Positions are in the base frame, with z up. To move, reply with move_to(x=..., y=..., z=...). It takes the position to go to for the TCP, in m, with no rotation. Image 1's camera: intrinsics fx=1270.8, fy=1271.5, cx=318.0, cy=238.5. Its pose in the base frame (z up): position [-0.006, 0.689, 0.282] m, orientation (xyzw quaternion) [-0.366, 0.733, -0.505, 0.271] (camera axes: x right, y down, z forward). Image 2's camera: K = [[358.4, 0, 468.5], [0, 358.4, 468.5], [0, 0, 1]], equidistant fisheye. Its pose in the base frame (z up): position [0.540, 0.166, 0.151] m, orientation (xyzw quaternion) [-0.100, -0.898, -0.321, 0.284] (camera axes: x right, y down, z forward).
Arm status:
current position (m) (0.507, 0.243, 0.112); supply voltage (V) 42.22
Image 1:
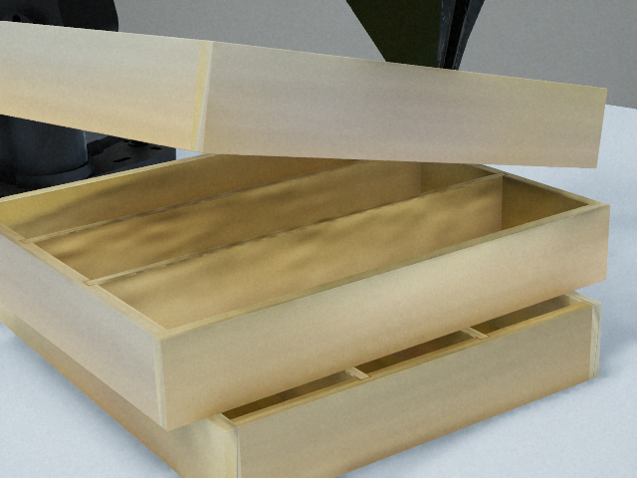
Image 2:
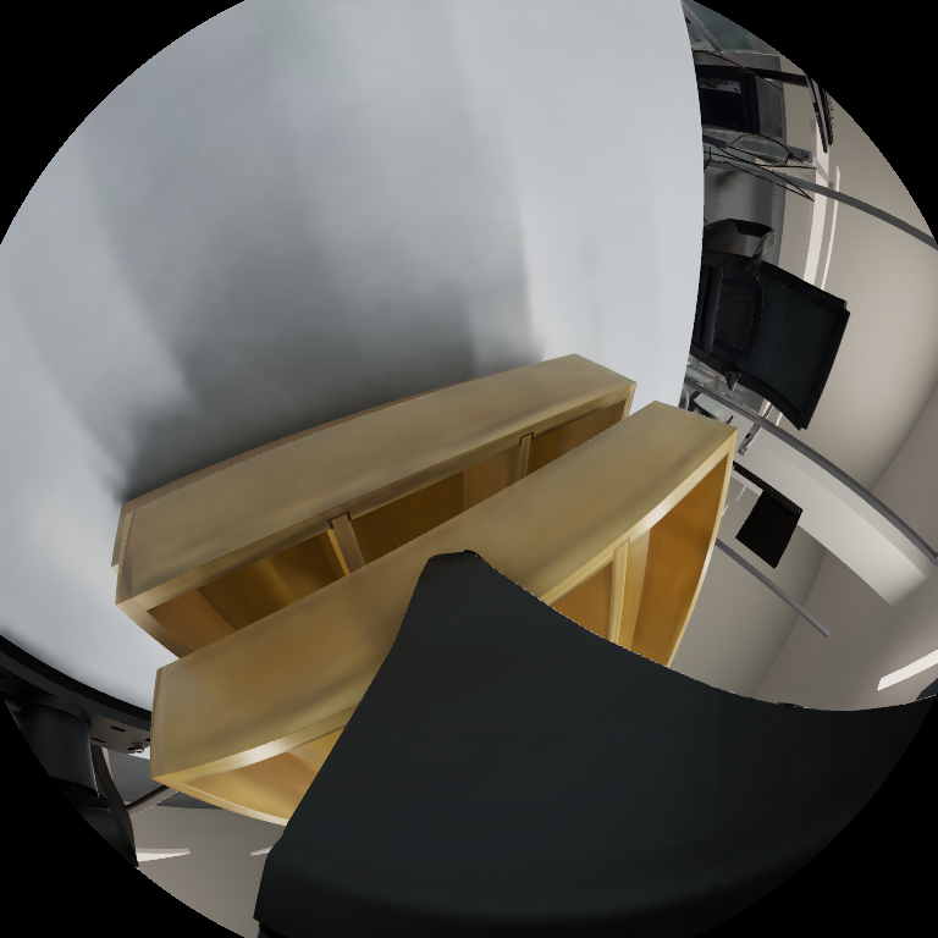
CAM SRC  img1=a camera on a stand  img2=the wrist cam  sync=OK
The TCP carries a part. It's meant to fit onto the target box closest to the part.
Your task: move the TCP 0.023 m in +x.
move_to(x=0.530, y=0.243, z=0.112)
